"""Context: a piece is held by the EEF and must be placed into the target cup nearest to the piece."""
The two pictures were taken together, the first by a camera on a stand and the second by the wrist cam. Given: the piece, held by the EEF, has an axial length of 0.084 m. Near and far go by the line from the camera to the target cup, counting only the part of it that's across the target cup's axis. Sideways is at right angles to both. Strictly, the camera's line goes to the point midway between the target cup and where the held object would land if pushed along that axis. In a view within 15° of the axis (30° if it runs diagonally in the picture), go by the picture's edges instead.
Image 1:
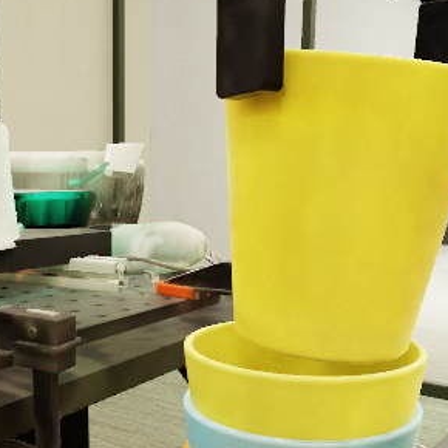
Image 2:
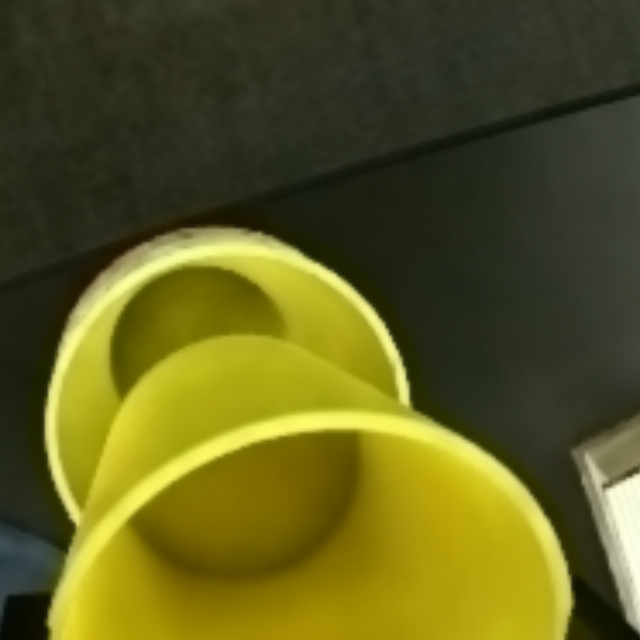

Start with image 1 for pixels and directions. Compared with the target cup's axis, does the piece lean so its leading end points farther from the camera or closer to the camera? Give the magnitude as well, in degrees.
2° farther

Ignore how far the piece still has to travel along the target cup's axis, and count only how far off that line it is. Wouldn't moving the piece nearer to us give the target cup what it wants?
No

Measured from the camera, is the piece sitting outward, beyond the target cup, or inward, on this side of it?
Inward

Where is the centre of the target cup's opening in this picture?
(304, 343)

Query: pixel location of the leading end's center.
(319, 338)

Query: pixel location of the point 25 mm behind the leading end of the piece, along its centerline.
(329, 262)

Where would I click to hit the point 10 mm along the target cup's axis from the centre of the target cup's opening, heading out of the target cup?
(305, 313)

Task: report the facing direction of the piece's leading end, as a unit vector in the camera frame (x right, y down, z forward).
[-0.10, 0.97, 0.23]

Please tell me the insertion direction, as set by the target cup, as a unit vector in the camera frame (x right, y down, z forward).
[-0.03, 0.98, 0.19]

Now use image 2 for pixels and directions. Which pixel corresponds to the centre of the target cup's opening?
(231, 430)

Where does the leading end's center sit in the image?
(237, 461)

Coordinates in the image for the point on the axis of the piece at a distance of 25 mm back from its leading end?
(255, 509)

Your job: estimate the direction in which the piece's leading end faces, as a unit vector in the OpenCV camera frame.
[-0.05, -0.39, 0.92]

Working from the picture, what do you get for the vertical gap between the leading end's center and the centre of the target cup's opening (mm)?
3.0

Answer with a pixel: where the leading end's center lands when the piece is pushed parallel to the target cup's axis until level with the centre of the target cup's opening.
(235, 457)

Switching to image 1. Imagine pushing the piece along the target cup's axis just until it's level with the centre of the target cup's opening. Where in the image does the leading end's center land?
(319, 347)
